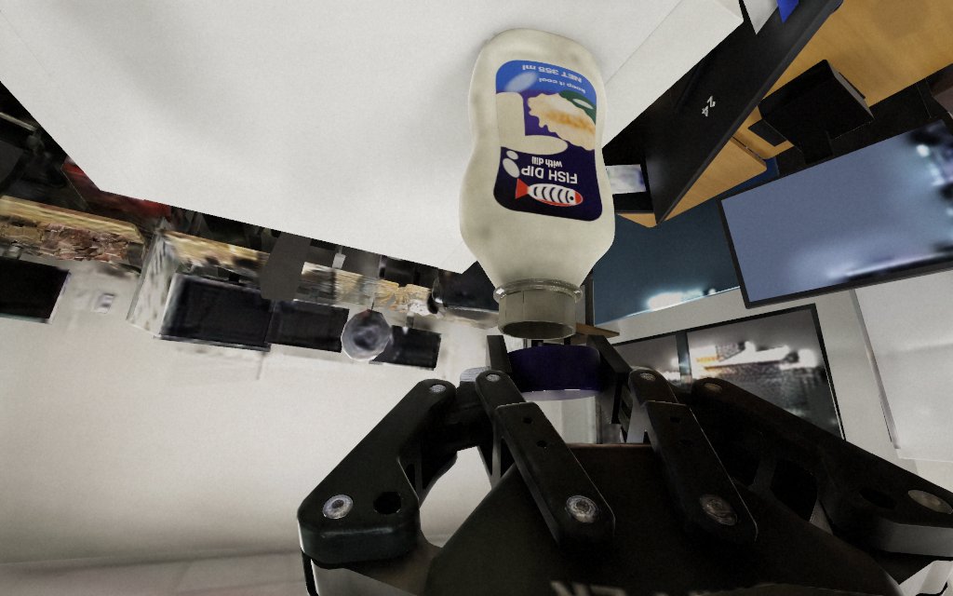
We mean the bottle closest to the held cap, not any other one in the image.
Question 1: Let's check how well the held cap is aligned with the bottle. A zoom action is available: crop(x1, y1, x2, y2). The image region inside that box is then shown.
crop(420, 280, 630, 490)
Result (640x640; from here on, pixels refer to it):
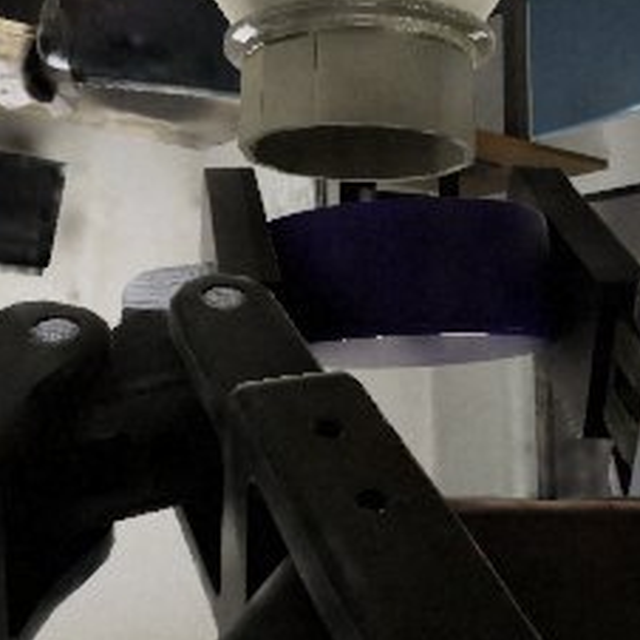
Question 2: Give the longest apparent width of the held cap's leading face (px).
298 px
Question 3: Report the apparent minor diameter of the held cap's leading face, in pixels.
63 px
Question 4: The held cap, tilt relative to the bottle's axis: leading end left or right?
left
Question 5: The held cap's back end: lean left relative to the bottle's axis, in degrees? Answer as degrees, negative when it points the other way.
-5
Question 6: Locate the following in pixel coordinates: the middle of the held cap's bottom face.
(393, 229)
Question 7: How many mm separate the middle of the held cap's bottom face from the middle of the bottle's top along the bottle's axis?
12.0 mm
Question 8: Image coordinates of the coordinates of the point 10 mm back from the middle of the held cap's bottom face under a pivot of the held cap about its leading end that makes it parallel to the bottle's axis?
(393, 301)
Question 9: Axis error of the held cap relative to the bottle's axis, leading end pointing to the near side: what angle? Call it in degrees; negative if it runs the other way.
-1
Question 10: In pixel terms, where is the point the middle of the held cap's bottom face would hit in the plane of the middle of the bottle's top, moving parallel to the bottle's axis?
(393, 145)
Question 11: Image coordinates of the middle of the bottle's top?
(356, 155)
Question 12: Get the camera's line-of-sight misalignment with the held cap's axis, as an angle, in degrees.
78°
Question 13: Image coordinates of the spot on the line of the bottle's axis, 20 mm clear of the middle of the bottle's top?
(354, 291)
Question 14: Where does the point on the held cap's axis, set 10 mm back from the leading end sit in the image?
(399, 301)
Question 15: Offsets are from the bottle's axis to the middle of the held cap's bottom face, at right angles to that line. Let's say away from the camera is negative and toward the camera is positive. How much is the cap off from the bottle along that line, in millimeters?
+6.1 mm
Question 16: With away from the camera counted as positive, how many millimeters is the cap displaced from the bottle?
-6.1 mm
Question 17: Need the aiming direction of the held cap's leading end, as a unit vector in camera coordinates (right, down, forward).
[-0.01, -0.93, 0.36]
